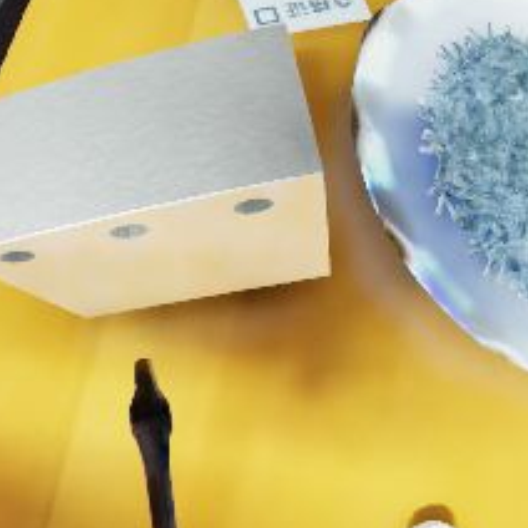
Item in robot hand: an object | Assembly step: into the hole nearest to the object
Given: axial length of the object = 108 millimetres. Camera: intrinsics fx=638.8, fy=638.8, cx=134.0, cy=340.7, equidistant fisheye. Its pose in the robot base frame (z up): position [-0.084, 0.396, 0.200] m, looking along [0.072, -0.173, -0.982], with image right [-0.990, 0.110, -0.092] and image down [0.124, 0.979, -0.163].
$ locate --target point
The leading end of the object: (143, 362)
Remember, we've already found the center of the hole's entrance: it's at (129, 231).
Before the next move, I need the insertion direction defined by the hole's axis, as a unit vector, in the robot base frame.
[0.00, -1.00, 0.00]
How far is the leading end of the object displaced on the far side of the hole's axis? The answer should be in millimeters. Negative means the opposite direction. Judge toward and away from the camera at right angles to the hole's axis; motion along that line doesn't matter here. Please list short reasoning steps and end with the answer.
Leading end at (143, 362), hole at (129, 231)
Gap along the axis ≈ 31.4 mm
Pushed straight in, it lands at (128, 228)
Its miss has a component of 3.0 px nearer to the camera
Scale that way ≈ 1.45 px/mm
Offset = 3.0 / 1.45 = 2.1 mm
=> -2.1
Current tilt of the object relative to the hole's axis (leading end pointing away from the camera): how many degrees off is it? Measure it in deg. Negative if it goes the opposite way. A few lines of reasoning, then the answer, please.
If it were straight, the object would be seen about 82° from end-on
It's seen about 64° from end-on
Its rear end leans 82 - 64 = 18° nearer to the camera, so its leading end points further from the camera
=> 18
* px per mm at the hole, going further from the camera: 1.4
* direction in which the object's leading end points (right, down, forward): [-0.11, -0.88, 0.47]
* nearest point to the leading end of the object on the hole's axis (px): (144, 363)
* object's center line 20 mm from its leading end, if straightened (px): (153, 452)
